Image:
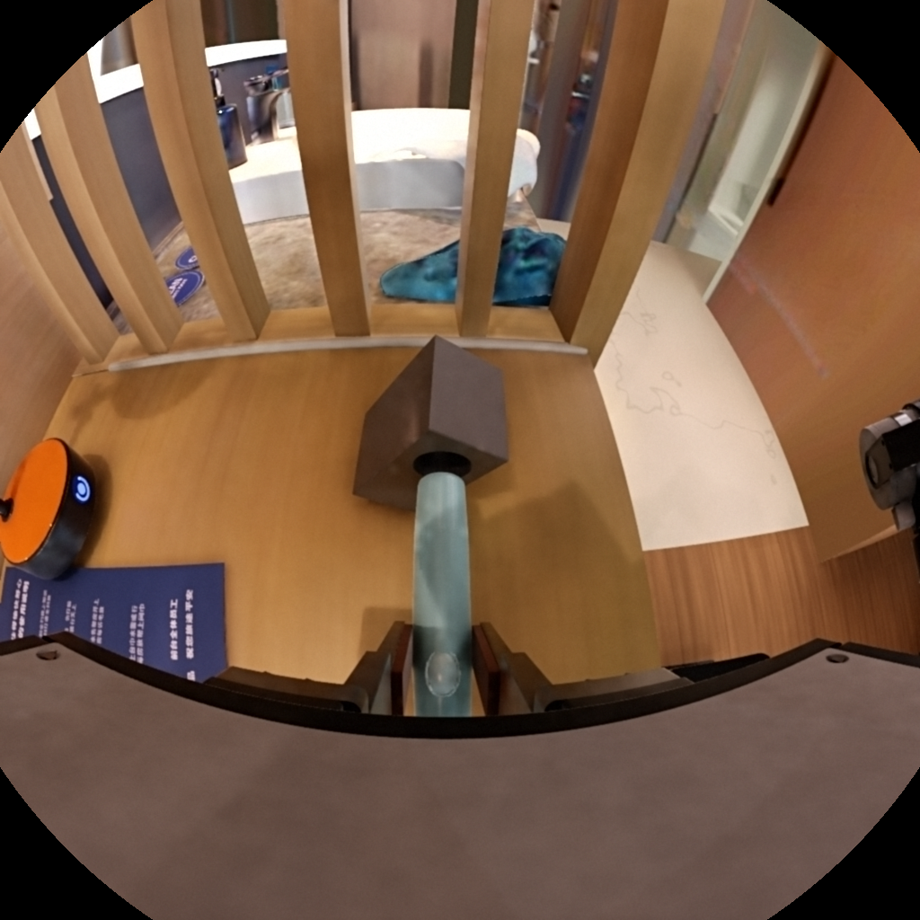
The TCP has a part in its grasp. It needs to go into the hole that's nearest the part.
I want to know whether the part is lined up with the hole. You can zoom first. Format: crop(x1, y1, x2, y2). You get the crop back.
crop(320, 340, 600, 620)
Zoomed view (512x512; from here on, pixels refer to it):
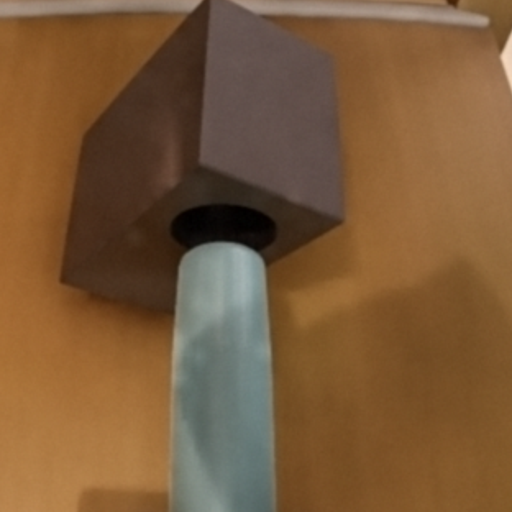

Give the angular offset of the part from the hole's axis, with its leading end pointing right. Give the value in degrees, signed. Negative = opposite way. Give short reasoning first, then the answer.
Leading end at (222, 257)
50 mm back along its center line: (222, 472)
If it were straight, that would be at (215, 471)
The difference has a component of 6.8 px right
At about 4.82 px/mm, that's 6.8 / 4.82 = 1.4 mm
Its rear end leans asin(1.4 / 50) = 2° that way, so its leading end points left
Answer: -2

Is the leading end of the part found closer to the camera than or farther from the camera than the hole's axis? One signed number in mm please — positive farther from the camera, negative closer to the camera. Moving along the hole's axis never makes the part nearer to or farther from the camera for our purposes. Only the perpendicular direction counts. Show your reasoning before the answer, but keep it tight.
Leading end at (222, 257), hole at (223, 231)
Gap along the axis ≈ 8.4 mm
Pushed straight in, it lands at (223, 225)
Its miss has a component of 6.1 px closer to the camera
Scale that way ≈ 1.99 px/mm
Offset = 6.1 / 1.99 = 3.1 mm
Answer: -3.1

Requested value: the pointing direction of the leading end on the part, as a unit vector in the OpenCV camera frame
[-0.02, -0.87, 0.49]
